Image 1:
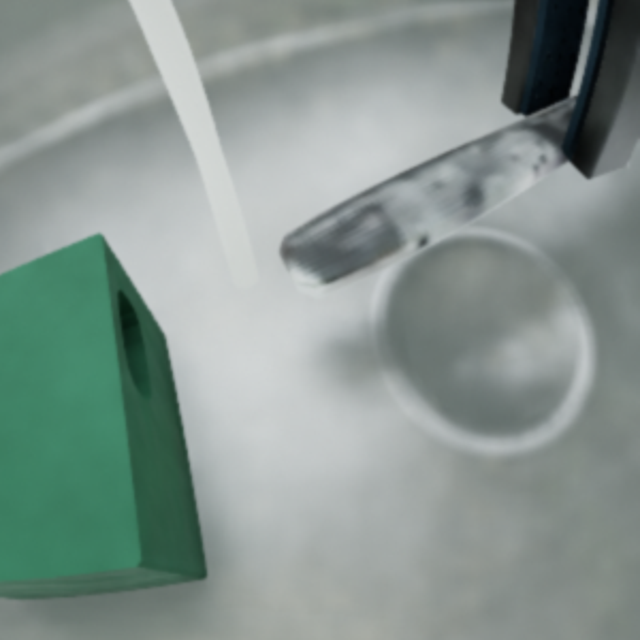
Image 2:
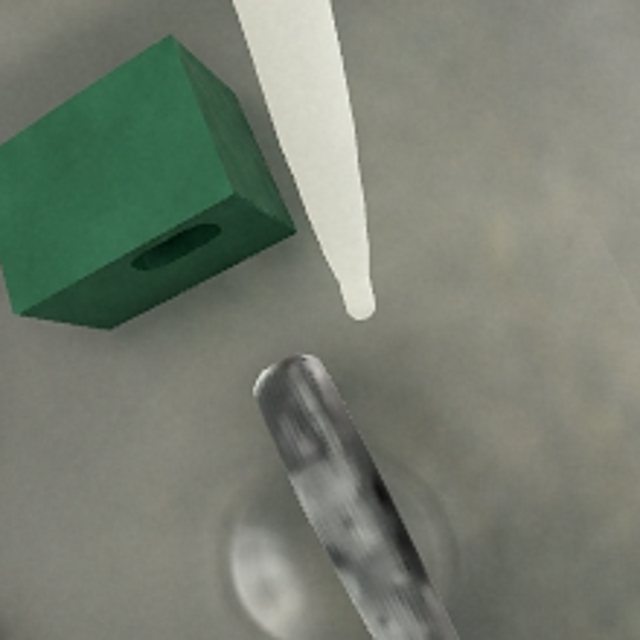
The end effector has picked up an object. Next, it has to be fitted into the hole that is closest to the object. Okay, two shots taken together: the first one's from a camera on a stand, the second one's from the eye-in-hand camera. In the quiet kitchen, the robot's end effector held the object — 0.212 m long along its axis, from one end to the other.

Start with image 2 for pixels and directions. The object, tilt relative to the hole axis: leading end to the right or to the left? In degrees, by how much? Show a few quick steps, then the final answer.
Leading end at (280, 364)
50 mm back along its center line: (389, 586)
If it were straight, that would be at (378, 588)
The difference has a component of 9.1 px to the right
At about 5.21 px/mm, that's 9.1 / 5.21 = 1.7 mm
Its back end leans asin(1.7 / 50) = 2° that way, so its leading end points to the left
So: left, 2°

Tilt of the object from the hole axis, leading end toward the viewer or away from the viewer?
away

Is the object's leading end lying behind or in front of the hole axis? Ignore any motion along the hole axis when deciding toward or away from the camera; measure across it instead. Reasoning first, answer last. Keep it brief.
Image 2: leading end at (280, 364), hole at (176, 247)
Image 1: leading end at (288, 271), hole at (134, 343)
Let g be the gap along the axis, d the offset away from image 2's camera, and s the offset to the right in image 2
s ≈ 11.4 mm
In image 2 it looks 29.6 mm out along the axis: 0.93 g + 0.36 d - 0.01 s = 29.6
In image 1 it looks -3.7 mm across the axis (down is positive): 0.83 d - 0.56 s = -3.7
Solving: g = 30.7 mm, d = 3.2 mm
So: behind
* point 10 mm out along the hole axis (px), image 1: (188, 325)
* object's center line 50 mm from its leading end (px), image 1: (487, 171)
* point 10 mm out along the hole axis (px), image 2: (191, 290)
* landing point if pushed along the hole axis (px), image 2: (227, 234)
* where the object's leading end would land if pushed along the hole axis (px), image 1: (141, 321)

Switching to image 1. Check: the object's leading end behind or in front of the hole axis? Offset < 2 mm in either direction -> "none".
behind

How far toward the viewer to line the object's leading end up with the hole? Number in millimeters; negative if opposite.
11.3
